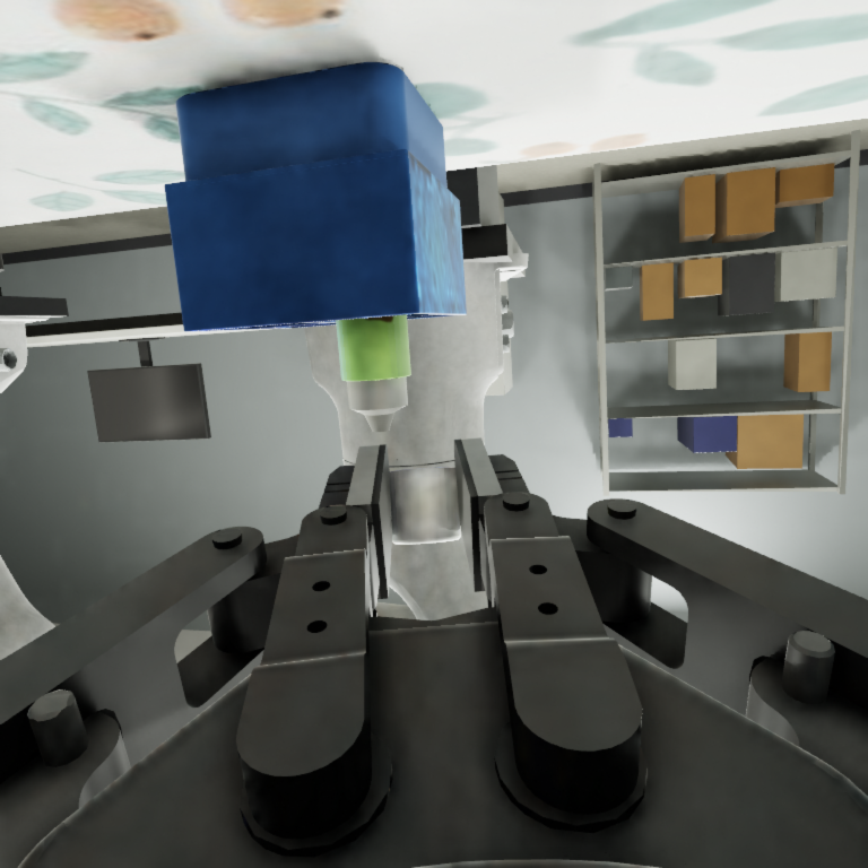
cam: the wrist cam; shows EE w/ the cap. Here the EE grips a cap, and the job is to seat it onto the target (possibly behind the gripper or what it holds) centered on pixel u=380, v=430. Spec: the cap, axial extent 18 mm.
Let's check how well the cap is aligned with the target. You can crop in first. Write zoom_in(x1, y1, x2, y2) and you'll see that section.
zoom_in(330, 410, 500, 580)
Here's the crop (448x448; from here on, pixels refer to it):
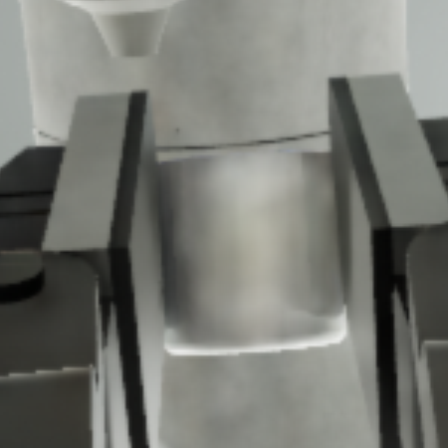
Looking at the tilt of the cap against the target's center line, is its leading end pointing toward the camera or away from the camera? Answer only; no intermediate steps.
Away
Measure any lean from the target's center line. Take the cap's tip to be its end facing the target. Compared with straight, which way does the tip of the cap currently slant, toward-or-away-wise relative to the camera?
Away from the camera
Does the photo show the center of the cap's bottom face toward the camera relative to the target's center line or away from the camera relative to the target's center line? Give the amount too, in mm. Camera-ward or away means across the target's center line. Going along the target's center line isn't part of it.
Toward, 2.4 mm
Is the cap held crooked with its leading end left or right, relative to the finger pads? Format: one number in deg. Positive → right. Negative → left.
0
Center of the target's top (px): (134, 53)
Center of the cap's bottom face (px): (242, 158)
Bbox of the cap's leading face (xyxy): [152, 149, 333, 166]
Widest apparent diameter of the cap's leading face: 181 px
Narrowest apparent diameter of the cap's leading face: 12 px
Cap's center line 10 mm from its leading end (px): (249, 260)
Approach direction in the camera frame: [-0.07, -0.98, -0.17]
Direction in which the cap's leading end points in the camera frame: [-0.07, -0.99, 0.12]
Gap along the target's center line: 10.9 mm
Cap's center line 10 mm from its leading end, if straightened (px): (250, 256)
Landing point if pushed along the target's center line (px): (234, 49)
